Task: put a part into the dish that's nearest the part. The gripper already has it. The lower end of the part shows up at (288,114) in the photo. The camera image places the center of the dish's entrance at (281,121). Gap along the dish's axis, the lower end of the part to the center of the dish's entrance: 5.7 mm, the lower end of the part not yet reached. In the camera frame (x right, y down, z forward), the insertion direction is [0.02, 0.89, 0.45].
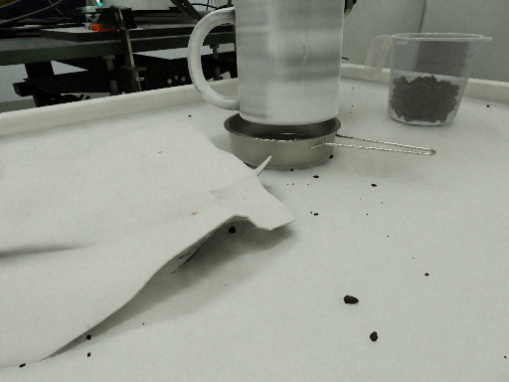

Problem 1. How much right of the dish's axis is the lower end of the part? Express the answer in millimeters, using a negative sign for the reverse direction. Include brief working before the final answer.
Bottom at (288,114), dish at (281,121)
Gap along the axis ≈ 5.7 mm
Pushed straight in, it lands at (288,120)
Its miss has a component of 6.2 px right
Scale that way ≈ 1.18 px/mm
Offset = 6.2 / 1.18 = 5.3 mm
Final answer: 5.3
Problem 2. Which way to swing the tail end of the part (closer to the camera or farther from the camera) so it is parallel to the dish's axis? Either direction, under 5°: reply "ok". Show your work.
If it were straight, the part would be seen about 75° from end-on
It's seen about 78° from end-on
Its tail end leans 78 - 75 = 3° farther from the camera, so its bottom points closer to the camera
Final answer: ok
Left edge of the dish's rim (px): (228,121)
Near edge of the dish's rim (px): (281,138)
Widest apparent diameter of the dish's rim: 108 px
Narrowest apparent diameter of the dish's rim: 30 px
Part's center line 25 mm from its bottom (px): (288,83)
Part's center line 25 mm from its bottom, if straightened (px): (288,83)
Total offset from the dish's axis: 5.4 mm
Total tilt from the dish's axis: 3°
